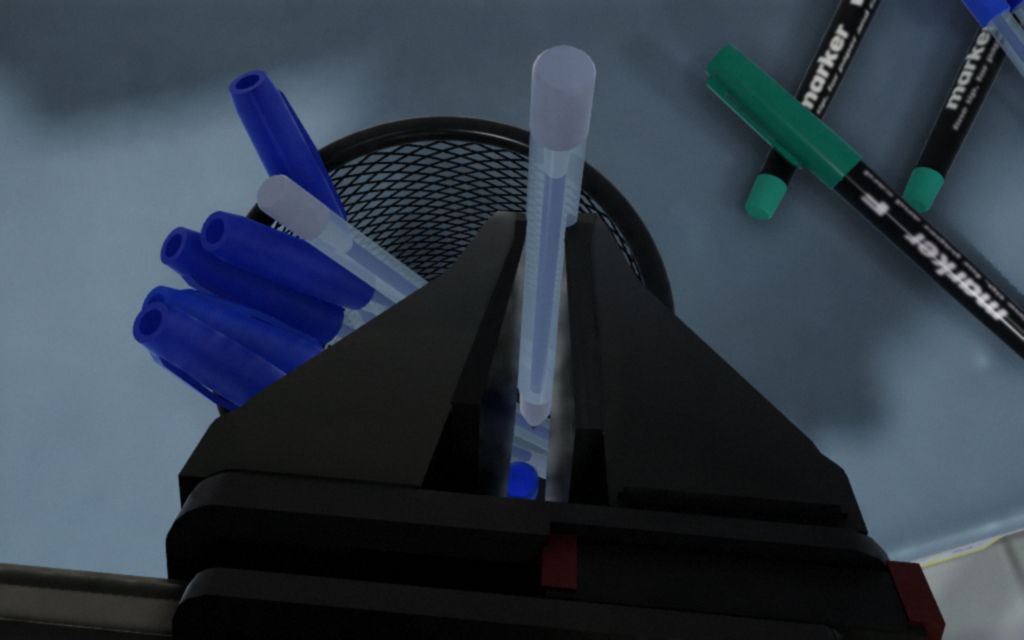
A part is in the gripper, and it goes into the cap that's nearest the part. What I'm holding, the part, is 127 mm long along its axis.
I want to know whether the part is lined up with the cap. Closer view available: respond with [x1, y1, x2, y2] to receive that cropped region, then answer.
[440, 360, 610, 530]
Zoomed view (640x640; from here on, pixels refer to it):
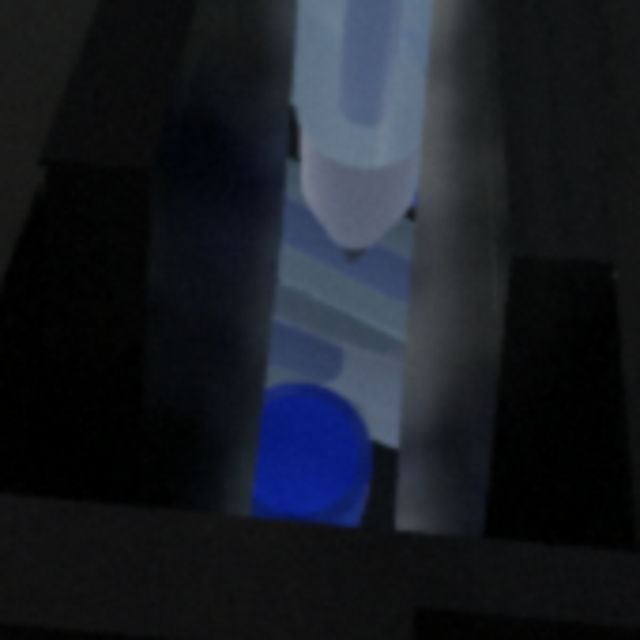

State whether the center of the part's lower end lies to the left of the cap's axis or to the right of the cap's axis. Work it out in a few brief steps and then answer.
Lower end at (352, 258), cap at (297, 454)
Gap along the axis ≈ 21.5 mm
Pushed straight in, it lands at (336, 342)
Its miss has a component of 38.9 px right
Scale that way ≈ 16.02 px/mm
Offset = 38.9 / 16.02 = 2.4 mm
Final answer: Right

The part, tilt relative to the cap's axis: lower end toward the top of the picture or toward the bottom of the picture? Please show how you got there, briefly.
Lower end at (352, 258)
30 mm back along its center line: (369, 65)
If it were straight, that would be at (380, 115)
The difference has a component of 50.8 px toward the top of the picture
At about 18.68 px/mm, that's 50.8 / 18.68 = 2.7 mm
Its back end leans asin(2.7 / 30) = 5° that way, so its lower end points toward the bottom of the picture
Final answer: Down

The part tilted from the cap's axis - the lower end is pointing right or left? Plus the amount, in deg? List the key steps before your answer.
Lower end at (352, 258)
30 mm back along its center line: (369, 65)
If it were straight, that would be at (380, 115)
The difference has a component of 10.3 px left
At about 19.42 px/mm, that's 10.3 / 19.42 = 0.5 mm
Its back end leans asin(0.5 / 30) = 1° that way, so its lower end points right
Final answer: Right, 1 degree

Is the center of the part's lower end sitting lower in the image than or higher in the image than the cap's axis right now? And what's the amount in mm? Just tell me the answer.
Higher, 7.2 mm

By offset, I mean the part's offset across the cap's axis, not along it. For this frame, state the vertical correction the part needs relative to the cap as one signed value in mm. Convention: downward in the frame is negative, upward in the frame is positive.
-7.2 mm

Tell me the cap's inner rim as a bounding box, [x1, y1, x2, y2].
[238, 395, 358, 514]

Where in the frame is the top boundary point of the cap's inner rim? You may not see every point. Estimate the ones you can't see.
(297, 394)

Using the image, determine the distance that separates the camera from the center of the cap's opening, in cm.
26.8 cm

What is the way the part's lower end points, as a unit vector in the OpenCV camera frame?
[-0.01, 0.42, 0.91]

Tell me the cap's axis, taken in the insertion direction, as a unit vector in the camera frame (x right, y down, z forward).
[-0.03, 0.33, 0.94]
